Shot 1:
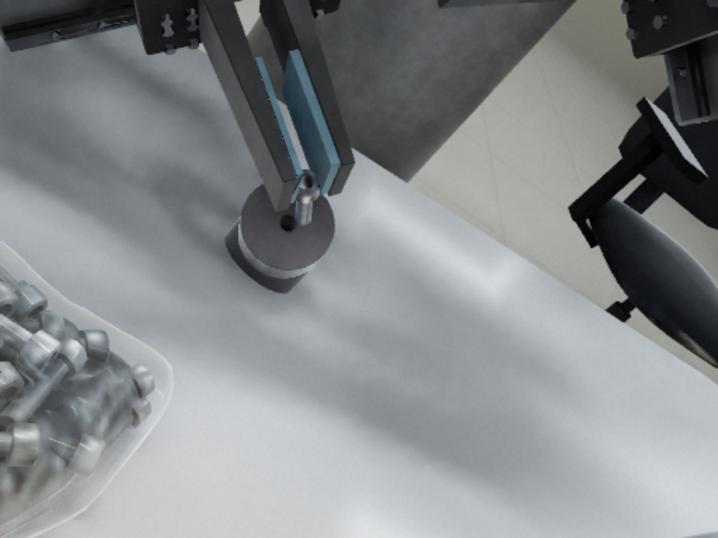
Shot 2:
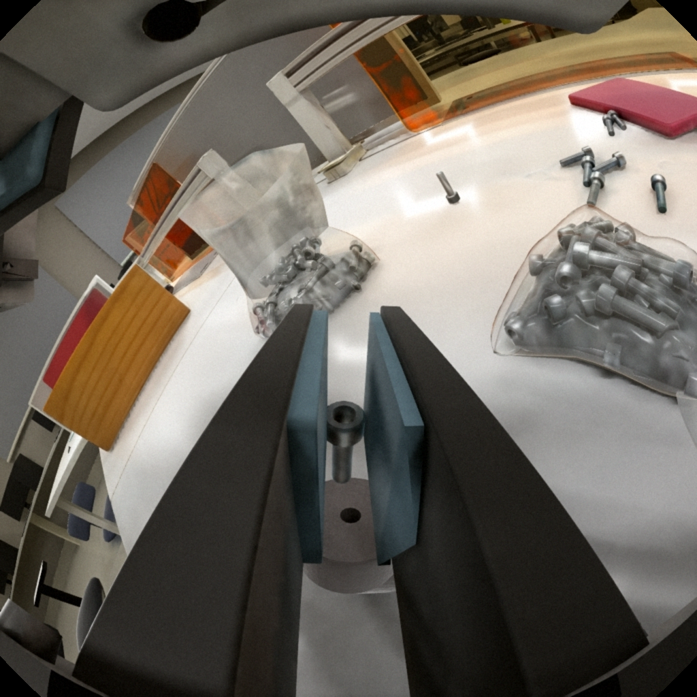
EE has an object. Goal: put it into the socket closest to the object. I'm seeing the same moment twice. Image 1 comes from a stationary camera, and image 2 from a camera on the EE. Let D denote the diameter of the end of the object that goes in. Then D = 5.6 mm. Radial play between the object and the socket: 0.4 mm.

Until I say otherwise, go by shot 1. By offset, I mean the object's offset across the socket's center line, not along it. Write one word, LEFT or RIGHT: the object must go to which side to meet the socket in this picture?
LEFT

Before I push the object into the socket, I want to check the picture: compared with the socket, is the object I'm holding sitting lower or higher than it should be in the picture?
lower

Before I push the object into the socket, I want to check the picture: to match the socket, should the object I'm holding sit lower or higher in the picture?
higher

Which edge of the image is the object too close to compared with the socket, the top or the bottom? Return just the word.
bottom

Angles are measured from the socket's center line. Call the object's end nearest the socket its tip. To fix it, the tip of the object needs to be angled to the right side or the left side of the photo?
It needs to be angled to the left side.

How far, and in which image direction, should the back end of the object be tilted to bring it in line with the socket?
5° to the right

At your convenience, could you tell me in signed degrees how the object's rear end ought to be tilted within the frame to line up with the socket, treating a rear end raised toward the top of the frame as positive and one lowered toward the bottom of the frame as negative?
-14°

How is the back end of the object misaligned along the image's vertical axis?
Tilted up

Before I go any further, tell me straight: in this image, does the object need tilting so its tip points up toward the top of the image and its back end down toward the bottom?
Yes
